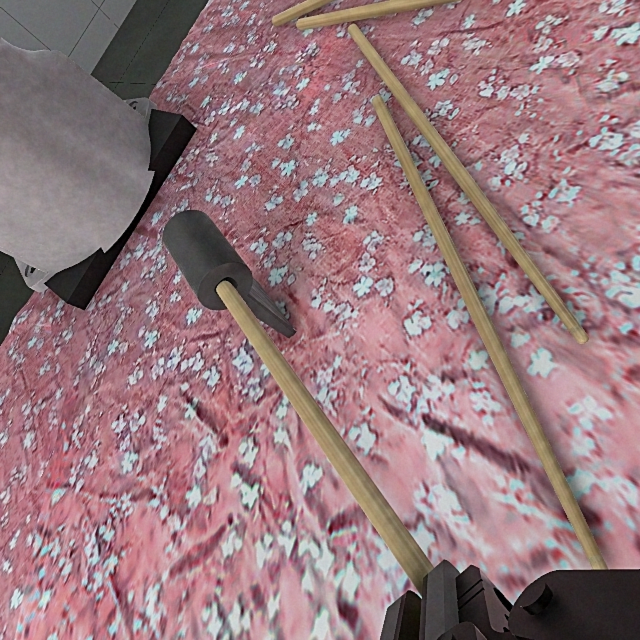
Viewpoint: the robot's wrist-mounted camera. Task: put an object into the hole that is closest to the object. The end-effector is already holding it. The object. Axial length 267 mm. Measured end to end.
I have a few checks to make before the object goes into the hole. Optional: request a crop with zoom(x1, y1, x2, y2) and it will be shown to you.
zoom(170, 220, 300, 350)
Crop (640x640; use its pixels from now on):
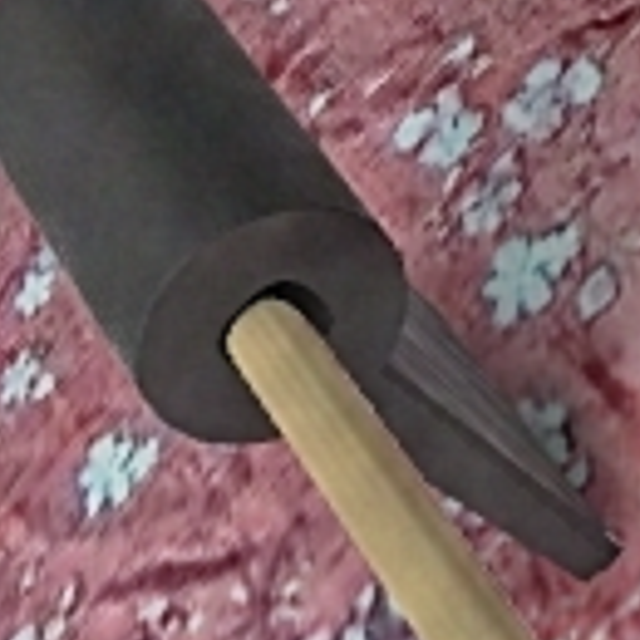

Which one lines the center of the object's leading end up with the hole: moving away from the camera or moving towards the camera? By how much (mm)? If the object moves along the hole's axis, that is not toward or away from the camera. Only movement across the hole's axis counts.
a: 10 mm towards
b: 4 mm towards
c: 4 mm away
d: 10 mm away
d

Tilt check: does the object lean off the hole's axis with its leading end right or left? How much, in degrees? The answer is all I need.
0.0°

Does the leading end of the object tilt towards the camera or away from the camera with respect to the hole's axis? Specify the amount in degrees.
0.5° away
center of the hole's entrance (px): [276, 331]
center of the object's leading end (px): [259, 322]
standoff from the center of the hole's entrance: 9 mm
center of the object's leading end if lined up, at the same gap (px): [314, 385]
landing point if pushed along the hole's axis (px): [221, 267]
